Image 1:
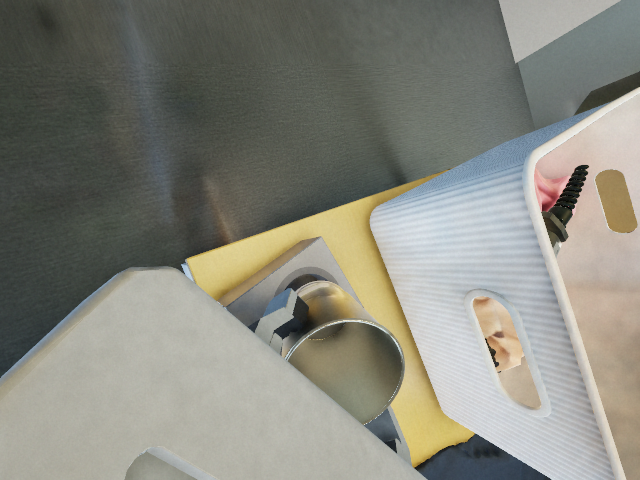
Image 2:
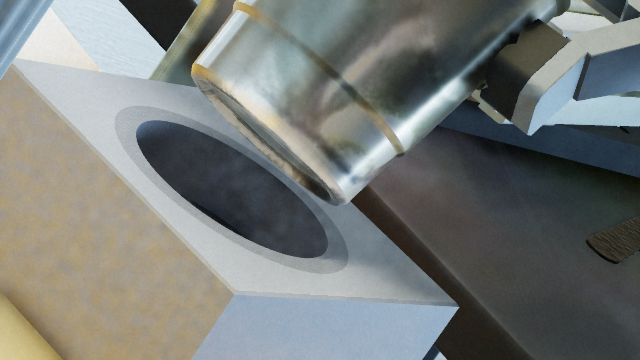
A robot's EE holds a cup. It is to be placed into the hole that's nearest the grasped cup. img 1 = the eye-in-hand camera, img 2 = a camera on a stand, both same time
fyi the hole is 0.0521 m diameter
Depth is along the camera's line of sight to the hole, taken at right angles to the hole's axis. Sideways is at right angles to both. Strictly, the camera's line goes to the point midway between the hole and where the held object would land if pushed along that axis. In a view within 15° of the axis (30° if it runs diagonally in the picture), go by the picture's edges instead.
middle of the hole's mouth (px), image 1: [310, 306]
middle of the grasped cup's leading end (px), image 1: [318, 309]
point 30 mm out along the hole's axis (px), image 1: [330, 312]
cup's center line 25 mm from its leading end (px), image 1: [325, 327]
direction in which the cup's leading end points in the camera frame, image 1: [-0.18, -0.21, 0.96]
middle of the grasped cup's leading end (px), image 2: [263, 140]
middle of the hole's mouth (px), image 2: [232, 188]
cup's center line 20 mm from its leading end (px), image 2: [321, 76]
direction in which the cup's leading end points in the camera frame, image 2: [-0.66, 0.74, -0.12]
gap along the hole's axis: 1.36 cm
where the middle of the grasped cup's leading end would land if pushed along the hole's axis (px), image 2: [233, 187]
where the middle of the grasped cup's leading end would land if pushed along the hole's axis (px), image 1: [310, 307]

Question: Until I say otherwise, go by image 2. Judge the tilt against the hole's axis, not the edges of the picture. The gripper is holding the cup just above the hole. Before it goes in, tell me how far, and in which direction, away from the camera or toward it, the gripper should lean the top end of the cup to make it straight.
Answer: 24 degrees, toward the camera

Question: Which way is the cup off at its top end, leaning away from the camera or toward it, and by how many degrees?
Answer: Away from the camera, 24°

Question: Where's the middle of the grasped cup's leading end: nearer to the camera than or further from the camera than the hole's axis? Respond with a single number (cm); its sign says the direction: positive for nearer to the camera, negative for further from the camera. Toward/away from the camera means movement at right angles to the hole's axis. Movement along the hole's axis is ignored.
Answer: -0.05
